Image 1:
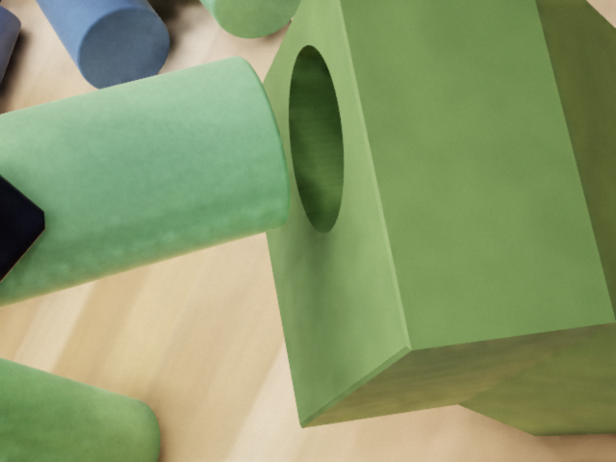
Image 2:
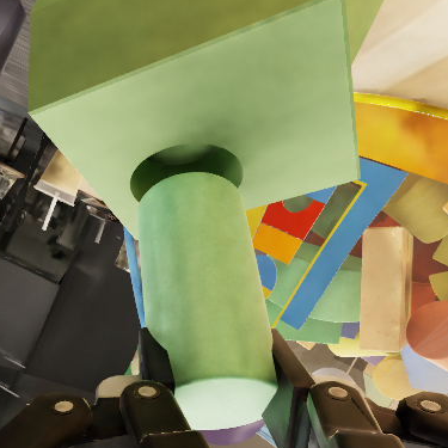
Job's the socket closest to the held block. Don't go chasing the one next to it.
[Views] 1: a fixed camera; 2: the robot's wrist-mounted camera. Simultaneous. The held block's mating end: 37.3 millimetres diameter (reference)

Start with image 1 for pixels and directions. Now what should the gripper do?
Tilt the held block's back end 9° toward the top of the picture, pivoting on its leading end. Then slide it straight in.
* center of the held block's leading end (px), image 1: (261,141)
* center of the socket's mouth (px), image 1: (314,140)
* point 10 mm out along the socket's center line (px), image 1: (269,144)
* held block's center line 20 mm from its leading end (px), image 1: (170,165)
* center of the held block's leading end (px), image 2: (189,210)
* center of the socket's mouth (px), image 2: (186,182)
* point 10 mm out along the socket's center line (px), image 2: (188,205)
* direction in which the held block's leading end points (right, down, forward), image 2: [-0.03, -0.85, 0.53]
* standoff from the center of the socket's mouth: 12 mm
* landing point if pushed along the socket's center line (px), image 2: (186,183)
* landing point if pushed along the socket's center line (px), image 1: (314,136)
